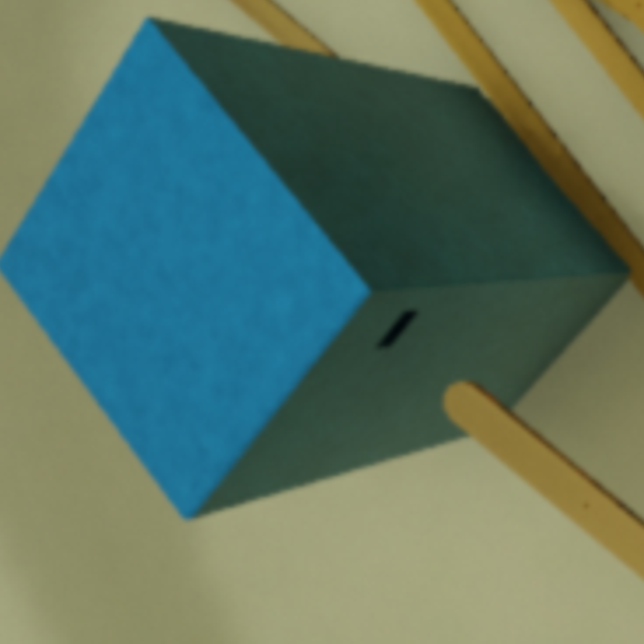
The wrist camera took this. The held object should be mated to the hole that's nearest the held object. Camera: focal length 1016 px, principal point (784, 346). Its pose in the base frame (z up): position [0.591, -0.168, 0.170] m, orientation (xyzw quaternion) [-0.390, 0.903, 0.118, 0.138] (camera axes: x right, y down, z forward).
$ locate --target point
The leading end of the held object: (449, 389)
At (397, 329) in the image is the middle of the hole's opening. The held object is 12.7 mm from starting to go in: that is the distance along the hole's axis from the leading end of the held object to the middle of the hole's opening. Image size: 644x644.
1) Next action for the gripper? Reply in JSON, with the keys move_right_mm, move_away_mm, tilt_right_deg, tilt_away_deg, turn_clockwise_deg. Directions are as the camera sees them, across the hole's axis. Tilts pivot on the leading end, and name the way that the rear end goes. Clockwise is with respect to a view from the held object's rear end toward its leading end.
{"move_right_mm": -0.3, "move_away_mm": 4.2, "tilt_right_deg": -10, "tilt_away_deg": 0, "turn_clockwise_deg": -4}

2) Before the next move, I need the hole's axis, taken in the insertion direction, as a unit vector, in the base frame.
[1.00, 0.00, 0.00]

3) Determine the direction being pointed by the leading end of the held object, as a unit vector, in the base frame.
[0.98, 0.15, 0.11]

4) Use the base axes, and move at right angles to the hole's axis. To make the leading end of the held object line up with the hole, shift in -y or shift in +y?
+y
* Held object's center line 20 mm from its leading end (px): (565, 485)
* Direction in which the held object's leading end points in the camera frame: [-0.78, -0.62, 0.10]
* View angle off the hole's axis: 66.9°
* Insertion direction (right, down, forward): [-0.66, -0.74, 0.16]
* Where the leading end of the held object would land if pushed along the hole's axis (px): (391, 318)
